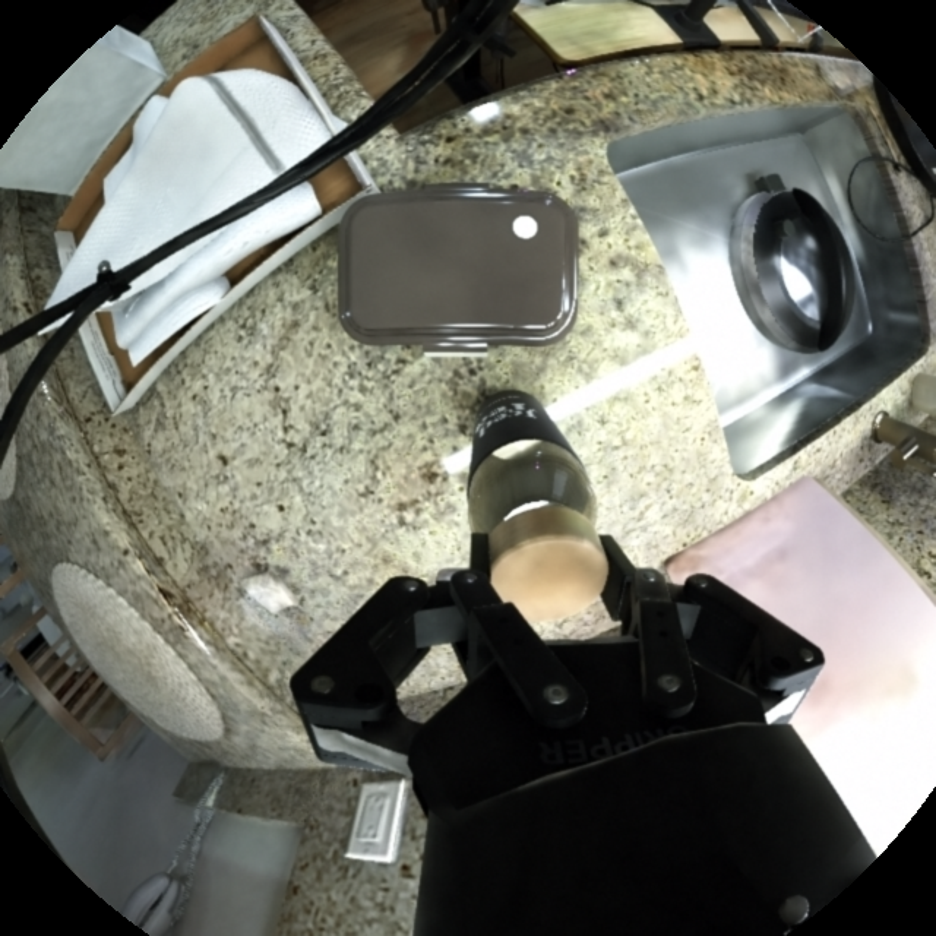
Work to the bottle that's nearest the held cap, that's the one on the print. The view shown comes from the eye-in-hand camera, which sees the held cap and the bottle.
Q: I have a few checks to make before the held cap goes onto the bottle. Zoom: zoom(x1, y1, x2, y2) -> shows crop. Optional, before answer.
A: zoom(450, 450, 620, 620)
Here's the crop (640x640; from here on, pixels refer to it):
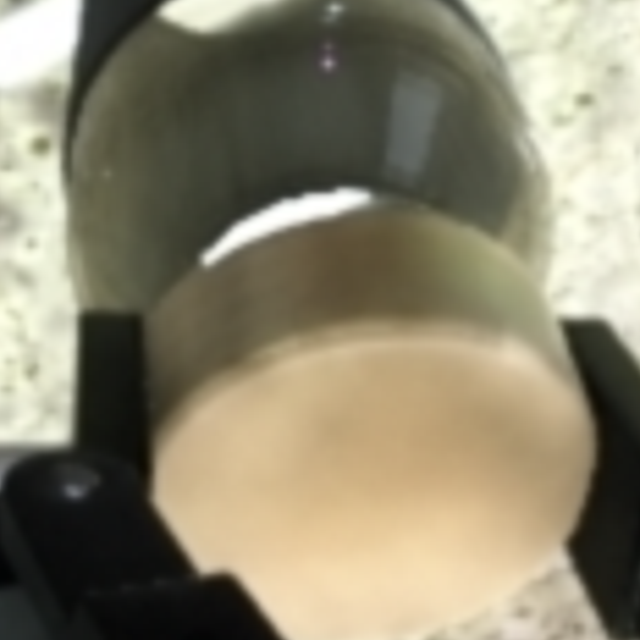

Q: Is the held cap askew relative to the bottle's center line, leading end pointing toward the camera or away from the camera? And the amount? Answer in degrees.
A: 9 degrees toward

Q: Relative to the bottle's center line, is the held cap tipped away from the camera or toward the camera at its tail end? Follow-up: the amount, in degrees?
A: 9 degrees away

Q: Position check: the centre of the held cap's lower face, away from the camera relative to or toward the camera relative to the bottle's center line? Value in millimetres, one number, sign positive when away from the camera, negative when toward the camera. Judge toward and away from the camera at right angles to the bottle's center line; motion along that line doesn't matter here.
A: 0.5
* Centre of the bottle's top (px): (339, 351)
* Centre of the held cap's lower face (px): (345, 377)
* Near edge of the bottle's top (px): (303, 198)
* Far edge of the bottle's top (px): (370, 486)
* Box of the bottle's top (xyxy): [166, 195, 510, 489]
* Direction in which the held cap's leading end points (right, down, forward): [0.03, -0.49, 0.87]
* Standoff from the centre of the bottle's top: 4.9 mm
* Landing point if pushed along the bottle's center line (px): (339, 354)
